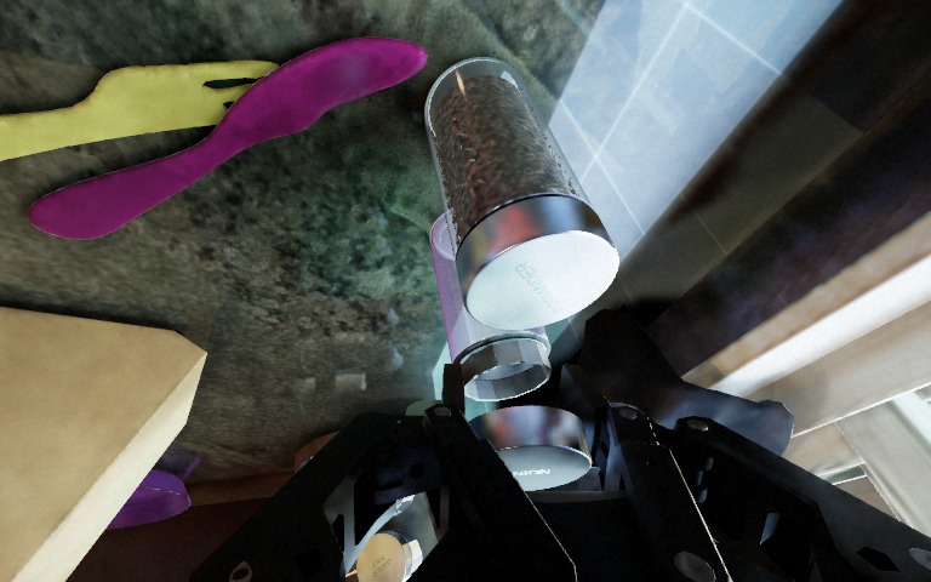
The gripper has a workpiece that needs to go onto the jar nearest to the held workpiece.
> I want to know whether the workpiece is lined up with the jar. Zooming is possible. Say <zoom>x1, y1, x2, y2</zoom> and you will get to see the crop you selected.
<zoom>380, 280, 630, 530</zoom>
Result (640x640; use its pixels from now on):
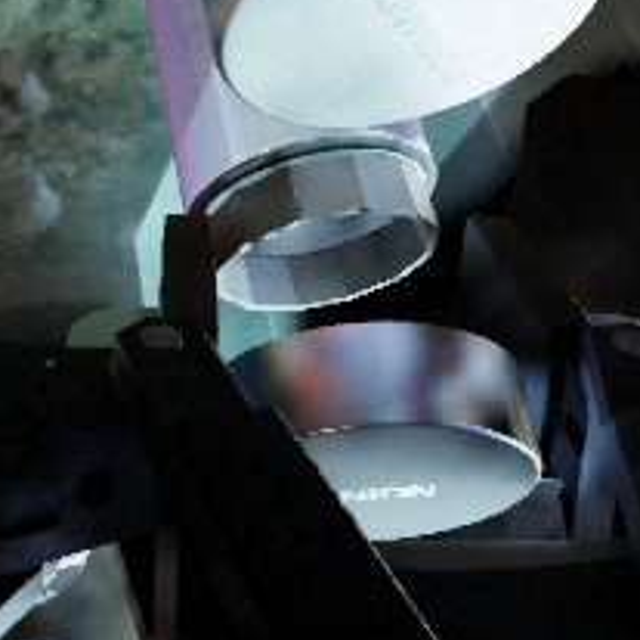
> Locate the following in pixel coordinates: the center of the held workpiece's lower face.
(359, 395)
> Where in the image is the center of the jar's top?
(327, 263)
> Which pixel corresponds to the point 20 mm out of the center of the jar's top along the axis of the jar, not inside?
(359, 386)
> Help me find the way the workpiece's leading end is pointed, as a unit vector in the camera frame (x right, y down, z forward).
[-0.03, -0.74, 0.68]
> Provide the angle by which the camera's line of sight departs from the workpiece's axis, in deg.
68°
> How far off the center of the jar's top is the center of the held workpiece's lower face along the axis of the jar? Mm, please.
25.0 mm
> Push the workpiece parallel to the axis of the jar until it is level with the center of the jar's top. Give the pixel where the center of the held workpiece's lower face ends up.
(316, 228)
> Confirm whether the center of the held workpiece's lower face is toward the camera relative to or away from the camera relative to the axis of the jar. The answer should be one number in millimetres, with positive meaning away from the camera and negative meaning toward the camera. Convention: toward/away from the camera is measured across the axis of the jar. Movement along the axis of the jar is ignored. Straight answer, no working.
-14.3
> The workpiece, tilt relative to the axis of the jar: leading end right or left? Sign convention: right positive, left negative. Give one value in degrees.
+7
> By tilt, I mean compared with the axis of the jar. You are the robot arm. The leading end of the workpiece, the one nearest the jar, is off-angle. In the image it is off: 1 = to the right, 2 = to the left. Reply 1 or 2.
1
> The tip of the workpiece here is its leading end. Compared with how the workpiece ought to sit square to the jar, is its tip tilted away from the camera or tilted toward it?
Away from the camera
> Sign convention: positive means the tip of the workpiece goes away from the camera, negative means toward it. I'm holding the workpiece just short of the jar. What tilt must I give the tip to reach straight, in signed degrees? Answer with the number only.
-8
